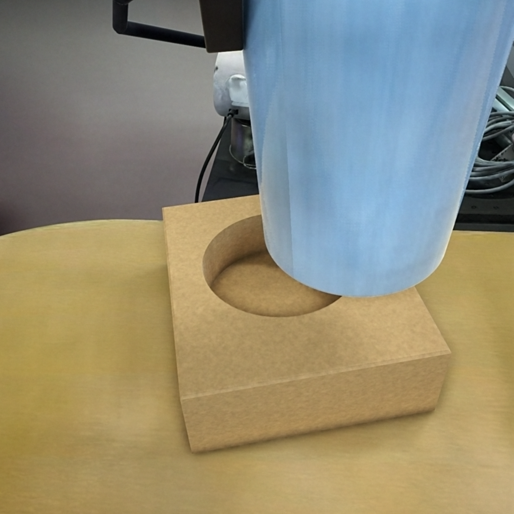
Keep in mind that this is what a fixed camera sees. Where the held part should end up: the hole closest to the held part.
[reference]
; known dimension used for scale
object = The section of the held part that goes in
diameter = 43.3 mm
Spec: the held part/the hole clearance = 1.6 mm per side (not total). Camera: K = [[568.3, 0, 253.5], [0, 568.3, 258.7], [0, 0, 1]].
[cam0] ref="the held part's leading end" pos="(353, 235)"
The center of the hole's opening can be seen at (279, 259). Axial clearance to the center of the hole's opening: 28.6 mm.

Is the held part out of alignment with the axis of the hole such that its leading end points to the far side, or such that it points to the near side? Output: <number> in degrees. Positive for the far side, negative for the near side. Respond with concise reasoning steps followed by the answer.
If it were straight, the held part would be seen about 51° from end-on
It's seen about 50° from end-on
Its back end leans 51 - 50 = 1° to the near side, so its leading end points to the far side
So: 1
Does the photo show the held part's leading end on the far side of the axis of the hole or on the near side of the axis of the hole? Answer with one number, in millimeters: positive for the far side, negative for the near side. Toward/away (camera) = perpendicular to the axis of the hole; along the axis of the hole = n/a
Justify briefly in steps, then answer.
Leading end at (353, 235), hole at (279, 259)
Gap along the axis ≈ 28.6 mm
Pushed straight in, it lands at (345, 317)
Its miss has a component of 55.3 px to the near side
Scale that way ≈ 2.48 px/mm
Offset = 55.3 / 2.48 = 22.3 mm
So: -22.3
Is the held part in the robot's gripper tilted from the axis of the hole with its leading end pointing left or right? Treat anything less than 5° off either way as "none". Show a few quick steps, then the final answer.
Leading end at (353, 235)
50 mm back along its center line: (373, 16)
If it were straight, that would be at (374, 15)
The difference has a component of 1.0 px left
At about 5.79 px/mm, that's 1.0 / 5.79 = 0.2 mm
Its back end leans asin(0.2 / 50) = 0° that way
So: none
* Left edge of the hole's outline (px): (203, 256)
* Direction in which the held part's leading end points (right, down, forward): [0.04, 0.74, 0.67]
